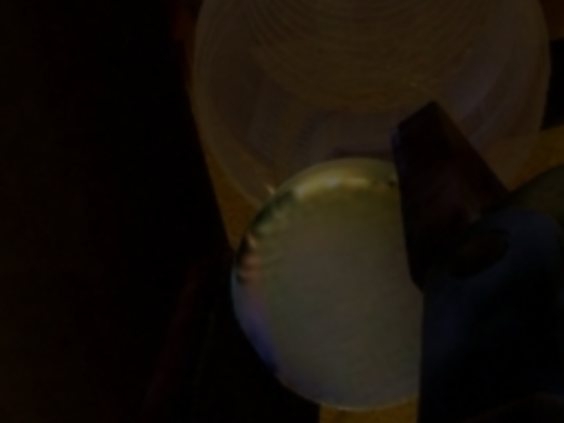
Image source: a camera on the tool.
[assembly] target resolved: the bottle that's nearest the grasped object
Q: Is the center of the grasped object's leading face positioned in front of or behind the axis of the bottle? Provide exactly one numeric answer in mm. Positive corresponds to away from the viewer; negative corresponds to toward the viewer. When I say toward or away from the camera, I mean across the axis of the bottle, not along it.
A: 0.3
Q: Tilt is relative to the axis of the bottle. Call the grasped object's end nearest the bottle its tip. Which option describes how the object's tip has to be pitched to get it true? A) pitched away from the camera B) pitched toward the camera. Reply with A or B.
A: B
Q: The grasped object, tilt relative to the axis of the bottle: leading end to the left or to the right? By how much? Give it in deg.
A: right, 8°
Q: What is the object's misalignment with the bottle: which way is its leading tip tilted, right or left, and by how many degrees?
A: Right, 8 degrees
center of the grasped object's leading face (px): (360,270)
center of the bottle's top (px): (371,204)
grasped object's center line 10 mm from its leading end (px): (348,296)
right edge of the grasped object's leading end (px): (479,275)
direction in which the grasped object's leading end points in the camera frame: [0.26, -0.15, 0.95]
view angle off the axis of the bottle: 32°
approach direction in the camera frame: [0.11, -0.45, 0.89]
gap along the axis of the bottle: 15.2 mm
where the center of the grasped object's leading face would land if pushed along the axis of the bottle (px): (359,207)
